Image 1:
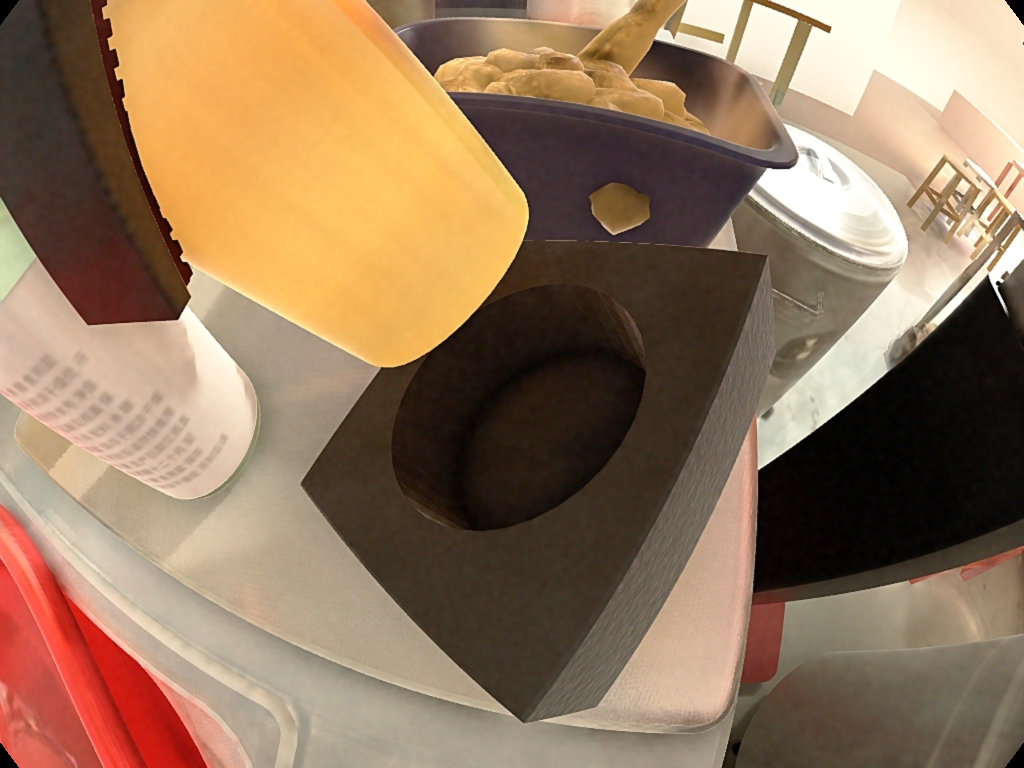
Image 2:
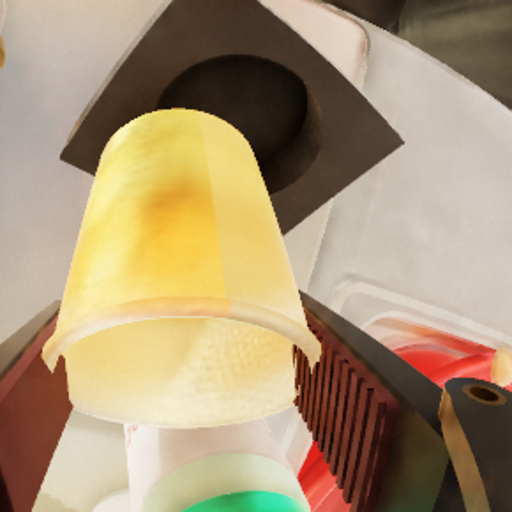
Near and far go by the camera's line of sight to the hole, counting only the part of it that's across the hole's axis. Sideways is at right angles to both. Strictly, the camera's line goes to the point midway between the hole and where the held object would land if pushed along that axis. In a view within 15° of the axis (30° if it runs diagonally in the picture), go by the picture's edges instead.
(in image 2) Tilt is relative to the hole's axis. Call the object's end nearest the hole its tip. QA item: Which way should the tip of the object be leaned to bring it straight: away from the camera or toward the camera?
The tip should be leaned 9° away from the camera.

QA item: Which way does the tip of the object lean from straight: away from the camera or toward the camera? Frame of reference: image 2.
The tip leans 9° toward the camera.

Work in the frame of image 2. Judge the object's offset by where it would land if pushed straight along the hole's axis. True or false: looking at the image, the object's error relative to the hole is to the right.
False

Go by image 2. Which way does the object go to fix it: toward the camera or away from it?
Toward the camera, 2.8 mm.
